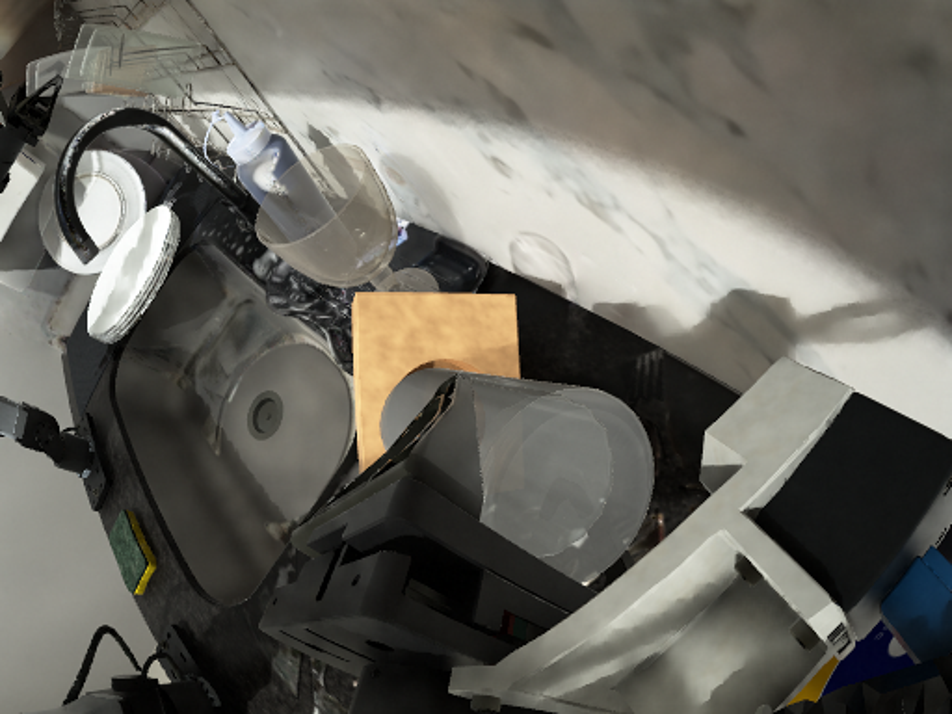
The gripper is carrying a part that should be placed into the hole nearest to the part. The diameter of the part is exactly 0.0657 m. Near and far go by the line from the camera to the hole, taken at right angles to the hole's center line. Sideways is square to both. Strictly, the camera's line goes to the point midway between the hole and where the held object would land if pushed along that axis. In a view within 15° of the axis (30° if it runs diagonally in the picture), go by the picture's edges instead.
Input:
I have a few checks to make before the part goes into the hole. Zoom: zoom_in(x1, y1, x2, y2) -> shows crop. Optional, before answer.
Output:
zoom_in(300, 220, 640, 560)
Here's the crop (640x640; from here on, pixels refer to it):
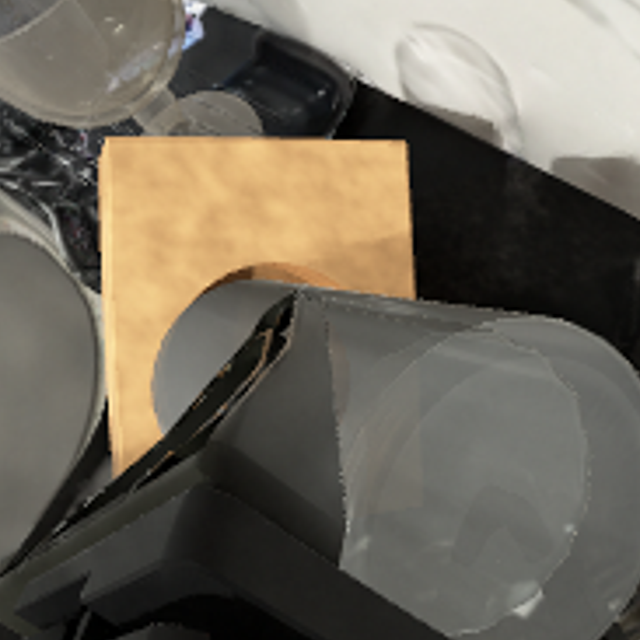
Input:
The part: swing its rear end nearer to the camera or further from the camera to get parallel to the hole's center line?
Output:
Nearer
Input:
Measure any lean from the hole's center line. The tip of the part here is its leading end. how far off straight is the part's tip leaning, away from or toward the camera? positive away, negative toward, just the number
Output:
-3°
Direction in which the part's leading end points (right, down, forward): [-0.37, 0.00, 0.93]
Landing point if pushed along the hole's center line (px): (253, 384)
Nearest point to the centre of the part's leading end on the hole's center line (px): (281, 376)
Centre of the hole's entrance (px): (277, 375)
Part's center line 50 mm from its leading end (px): (312, 415)
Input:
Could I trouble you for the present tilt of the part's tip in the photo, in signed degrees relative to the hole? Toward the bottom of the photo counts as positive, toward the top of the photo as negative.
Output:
-2°
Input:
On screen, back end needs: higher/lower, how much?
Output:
Higher, 2°
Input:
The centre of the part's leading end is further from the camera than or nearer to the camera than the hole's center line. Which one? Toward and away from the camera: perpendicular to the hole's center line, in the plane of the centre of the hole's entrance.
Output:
Nearer
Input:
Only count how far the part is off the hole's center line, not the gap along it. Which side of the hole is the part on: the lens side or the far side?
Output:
the lens side
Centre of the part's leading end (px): (256, 385)
